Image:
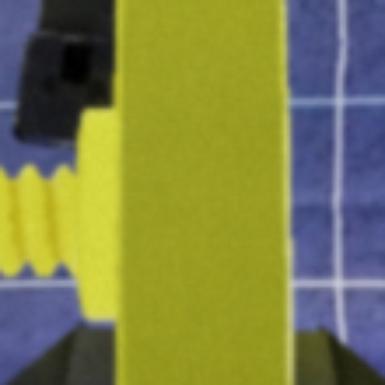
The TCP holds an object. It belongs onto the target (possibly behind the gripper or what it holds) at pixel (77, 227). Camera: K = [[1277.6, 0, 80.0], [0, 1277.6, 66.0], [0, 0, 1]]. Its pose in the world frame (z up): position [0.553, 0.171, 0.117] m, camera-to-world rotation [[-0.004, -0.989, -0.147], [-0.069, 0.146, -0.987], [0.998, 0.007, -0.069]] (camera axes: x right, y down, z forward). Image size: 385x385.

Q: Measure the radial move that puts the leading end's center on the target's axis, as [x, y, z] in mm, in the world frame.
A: [-3.2, -1.0, 0.0]
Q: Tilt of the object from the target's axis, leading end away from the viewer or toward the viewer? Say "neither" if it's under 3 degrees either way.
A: neither
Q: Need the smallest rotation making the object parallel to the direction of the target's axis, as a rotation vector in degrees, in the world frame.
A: [2, -1, 0]
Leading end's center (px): [85, 213]
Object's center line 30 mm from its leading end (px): [239, 213]
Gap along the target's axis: 1.7 mm
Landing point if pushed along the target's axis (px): [77, 213]
